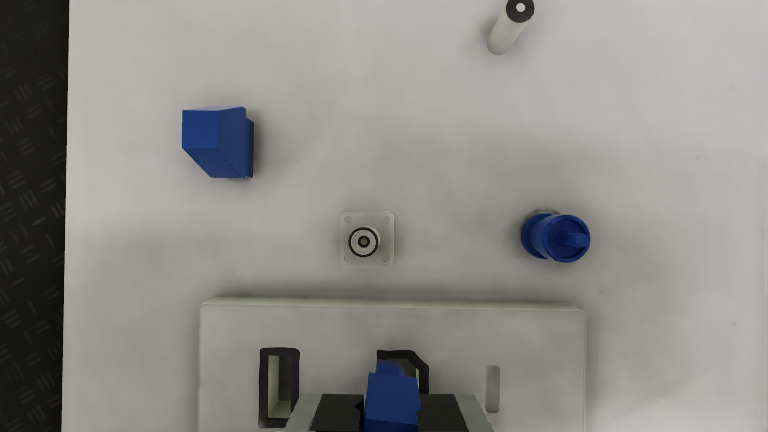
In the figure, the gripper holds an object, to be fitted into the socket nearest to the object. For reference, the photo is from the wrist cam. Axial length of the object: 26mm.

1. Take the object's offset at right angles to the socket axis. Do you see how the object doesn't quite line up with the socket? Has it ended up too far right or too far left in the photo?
It's ended up too far left.
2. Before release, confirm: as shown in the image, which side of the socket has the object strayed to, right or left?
Left
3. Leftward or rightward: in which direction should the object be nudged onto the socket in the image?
Rightward
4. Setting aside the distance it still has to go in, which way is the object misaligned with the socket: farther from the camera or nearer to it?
Nearer
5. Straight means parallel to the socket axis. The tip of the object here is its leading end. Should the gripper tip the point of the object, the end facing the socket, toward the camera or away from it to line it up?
Away from it
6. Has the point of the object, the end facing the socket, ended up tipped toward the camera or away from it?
Toward the camera
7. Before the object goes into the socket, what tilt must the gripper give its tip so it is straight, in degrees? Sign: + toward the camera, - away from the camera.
-7.9°
